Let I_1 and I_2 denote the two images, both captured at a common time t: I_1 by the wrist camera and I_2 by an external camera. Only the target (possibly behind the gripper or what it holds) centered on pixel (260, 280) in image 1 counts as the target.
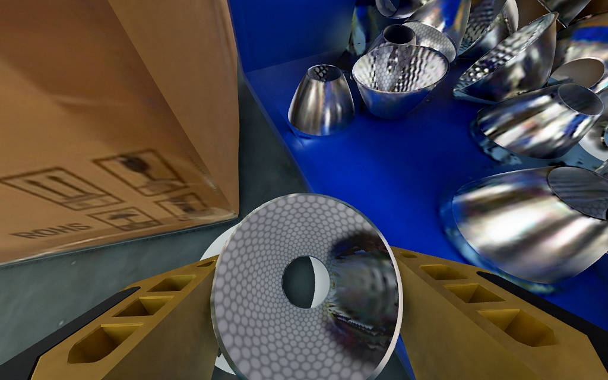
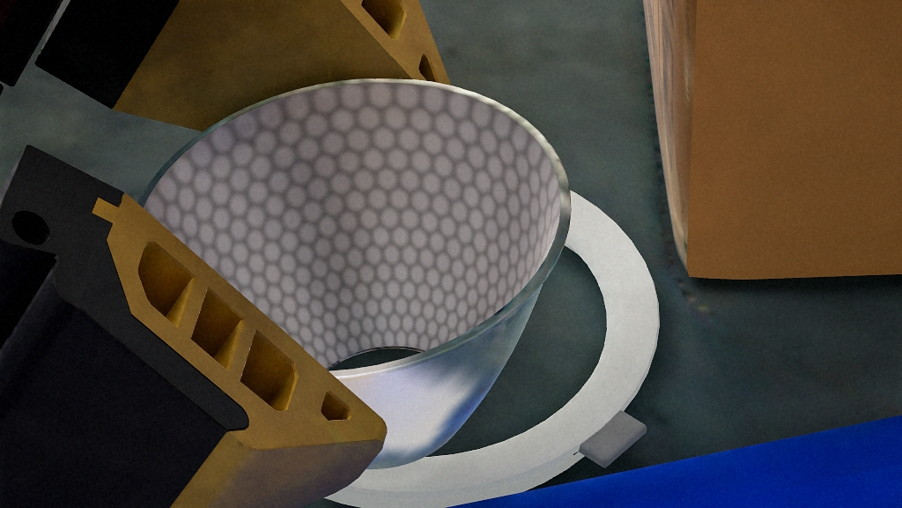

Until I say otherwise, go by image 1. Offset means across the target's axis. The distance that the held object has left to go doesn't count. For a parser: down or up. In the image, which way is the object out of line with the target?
down

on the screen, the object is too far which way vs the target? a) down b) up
a

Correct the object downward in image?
No

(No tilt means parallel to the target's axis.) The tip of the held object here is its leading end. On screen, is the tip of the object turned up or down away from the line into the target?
up

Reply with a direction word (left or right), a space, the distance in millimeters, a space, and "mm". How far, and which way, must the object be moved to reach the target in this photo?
left 29.0 mm

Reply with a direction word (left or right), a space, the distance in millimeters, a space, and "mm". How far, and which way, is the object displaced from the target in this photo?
right 29.0 mm
